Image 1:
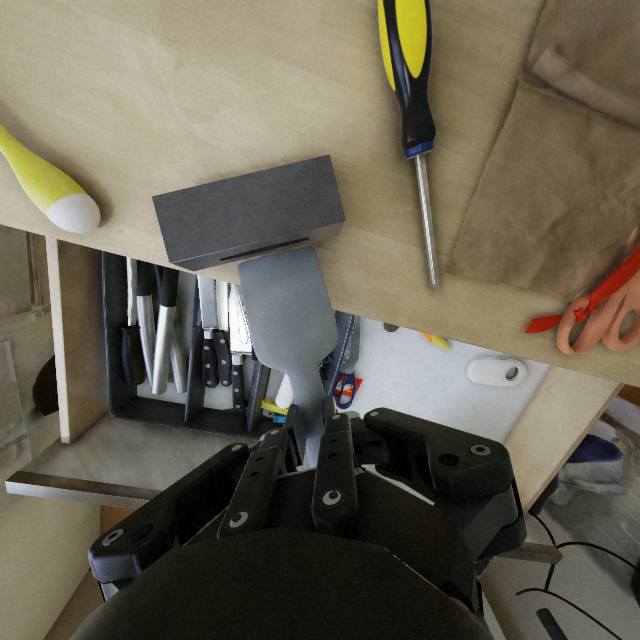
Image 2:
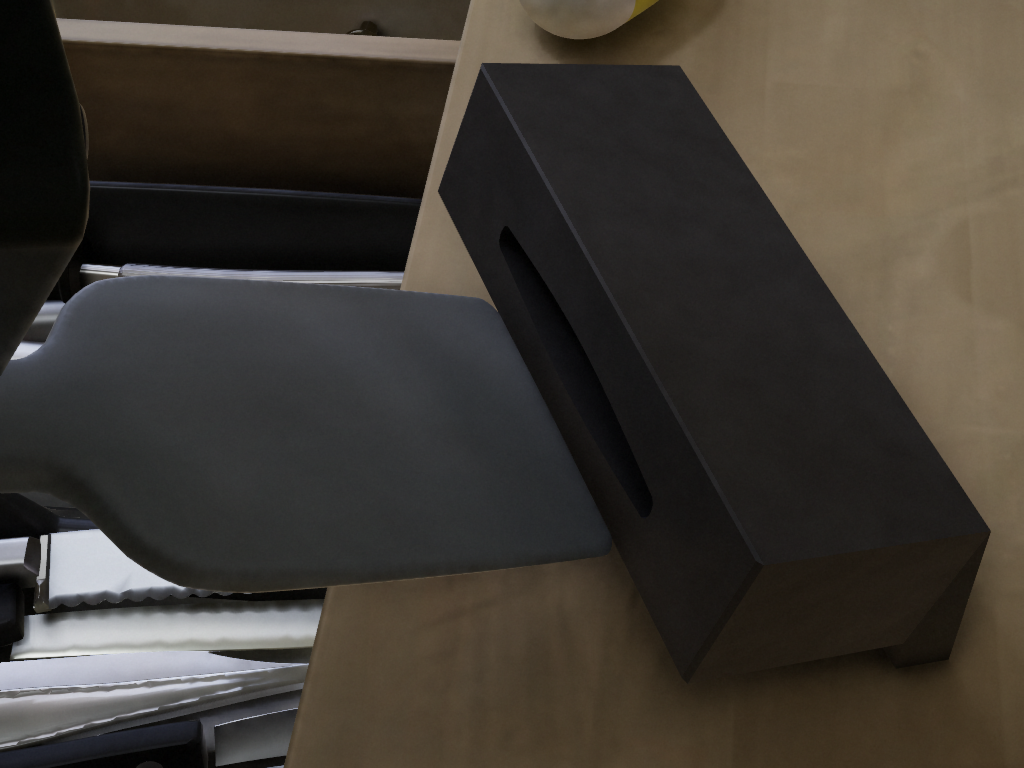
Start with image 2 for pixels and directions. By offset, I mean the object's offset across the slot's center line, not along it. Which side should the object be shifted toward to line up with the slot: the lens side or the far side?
the lens side
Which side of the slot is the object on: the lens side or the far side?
the far side
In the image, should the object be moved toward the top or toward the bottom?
Top
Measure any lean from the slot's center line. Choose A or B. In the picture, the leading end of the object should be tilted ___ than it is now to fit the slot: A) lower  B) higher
B
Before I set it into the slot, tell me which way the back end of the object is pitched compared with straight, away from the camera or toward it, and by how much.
Toward the camera by 5°
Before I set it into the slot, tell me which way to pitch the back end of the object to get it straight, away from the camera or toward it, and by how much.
Away from the camera by 5°
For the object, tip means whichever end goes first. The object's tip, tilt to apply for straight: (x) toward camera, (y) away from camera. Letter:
x
